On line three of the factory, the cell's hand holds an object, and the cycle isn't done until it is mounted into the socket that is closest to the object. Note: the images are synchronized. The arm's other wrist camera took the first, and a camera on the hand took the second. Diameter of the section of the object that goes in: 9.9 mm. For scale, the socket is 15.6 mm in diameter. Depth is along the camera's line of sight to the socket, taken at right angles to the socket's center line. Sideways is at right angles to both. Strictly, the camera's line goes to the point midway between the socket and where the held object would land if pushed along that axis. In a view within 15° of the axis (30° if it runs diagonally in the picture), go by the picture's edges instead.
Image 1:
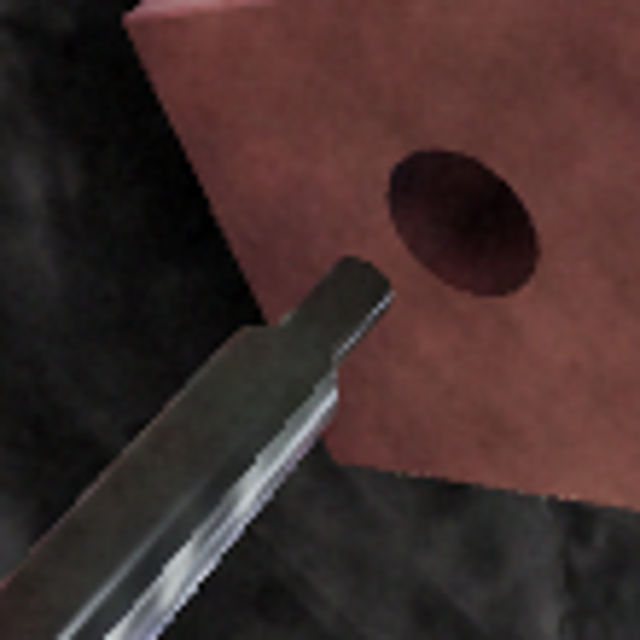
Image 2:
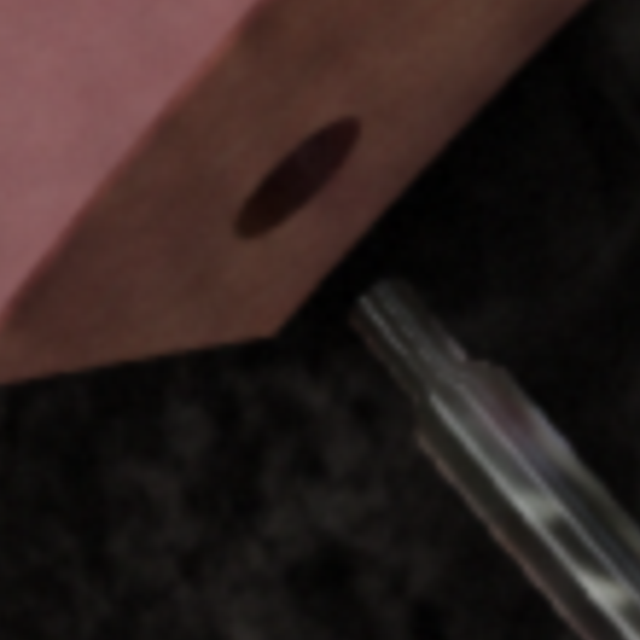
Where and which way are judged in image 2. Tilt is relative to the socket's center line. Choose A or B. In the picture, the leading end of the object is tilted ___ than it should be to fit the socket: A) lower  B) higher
B
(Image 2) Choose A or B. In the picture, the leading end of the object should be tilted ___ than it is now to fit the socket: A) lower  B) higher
A
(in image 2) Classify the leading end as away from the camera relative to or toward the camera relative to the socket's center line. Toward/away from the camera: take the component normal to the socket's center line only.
Away
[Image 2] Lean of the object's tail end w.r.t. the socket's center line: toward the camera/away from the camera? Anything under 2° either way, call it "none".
Toward
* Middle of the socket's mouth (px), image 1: [460, 225]
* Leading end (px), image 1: [360, 286]
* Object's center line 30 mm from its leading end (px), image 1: [157, 520]
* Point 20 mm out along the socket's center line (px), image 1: [332, 360]
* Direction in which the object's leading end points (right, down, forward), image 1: [0.50, -0.57, 0.65]
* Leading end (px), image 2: [375, 298]
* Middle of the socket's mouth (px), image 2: [298, 179]
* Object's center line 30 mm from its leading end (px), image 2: [581, 548]
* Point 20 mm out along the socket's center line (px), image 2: [440, 334]
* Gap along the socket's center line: 1.3 cm
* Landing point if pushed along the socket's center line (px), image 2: [284, 198]
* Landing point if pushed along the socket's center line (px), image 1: [443, 201]
